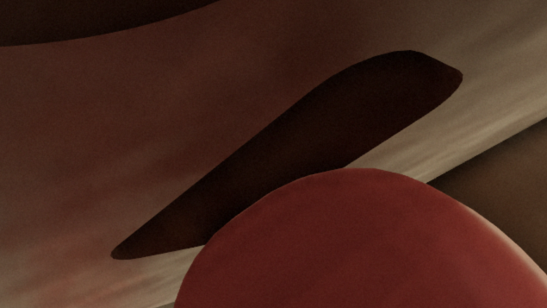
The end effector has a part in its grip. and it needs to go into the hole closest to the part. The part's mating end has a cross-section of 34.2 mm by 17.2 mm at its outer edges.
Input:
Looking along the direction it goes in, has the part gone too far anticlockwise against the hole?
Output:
No
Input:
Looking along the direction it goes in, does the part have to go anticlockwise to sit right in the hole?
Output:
Yes
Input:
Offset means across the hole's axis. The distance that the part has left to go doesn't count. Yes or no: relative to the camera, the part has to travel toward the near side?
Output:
Yes
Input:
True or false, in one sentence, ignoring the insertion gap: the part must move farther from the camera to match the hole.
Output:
False, it must not move farther from the camera.
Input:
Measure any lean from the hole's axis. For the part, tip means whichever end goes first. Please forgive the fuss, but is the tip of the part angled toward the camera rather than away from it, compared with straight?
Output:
No
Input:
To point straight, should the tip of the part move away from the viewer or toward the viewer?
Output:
toward
